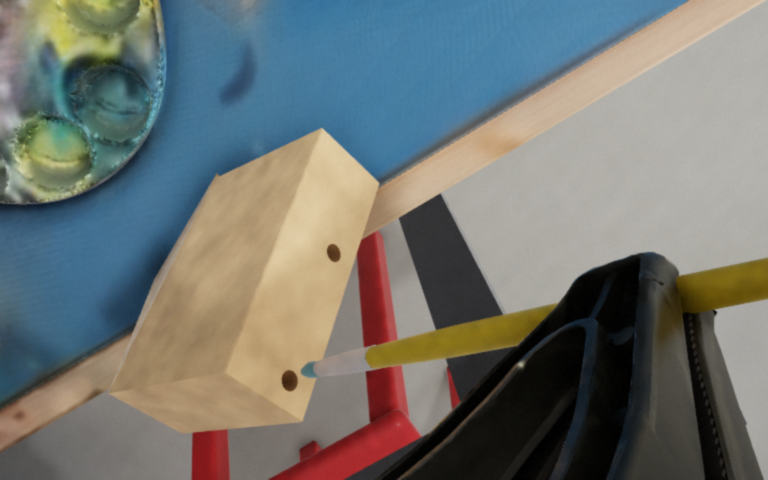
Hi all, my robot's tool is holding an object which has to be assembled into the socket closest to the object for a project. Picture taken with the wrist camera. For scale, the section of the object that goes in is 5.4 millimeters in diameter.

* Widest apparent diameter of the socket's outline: 22 px
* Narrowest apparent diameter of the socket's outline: 16 px
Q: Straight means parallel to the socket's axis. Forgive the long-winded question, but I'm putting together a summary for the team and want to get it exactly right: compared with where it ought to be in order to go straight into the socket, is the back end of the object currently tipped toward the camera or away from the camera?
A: Toward
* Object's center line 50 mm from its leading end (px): (388, 354)
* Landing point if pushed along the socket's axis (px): (277, 375)
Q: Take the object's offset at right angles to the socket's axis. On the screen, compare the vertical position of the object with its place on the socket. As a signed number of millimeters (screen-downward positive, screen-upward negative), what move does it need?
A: +1.9 mm
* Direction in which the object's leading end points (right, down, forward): [-0.46, 0.23, 0.86]
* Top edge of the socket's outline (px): (288, 369)
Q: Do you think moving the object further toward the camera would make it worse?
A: Yes
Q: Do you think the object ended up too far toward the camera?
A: Yes
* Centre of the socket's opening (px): (289, 380)
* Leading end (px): (303, 371)
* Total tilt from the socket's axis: 20°
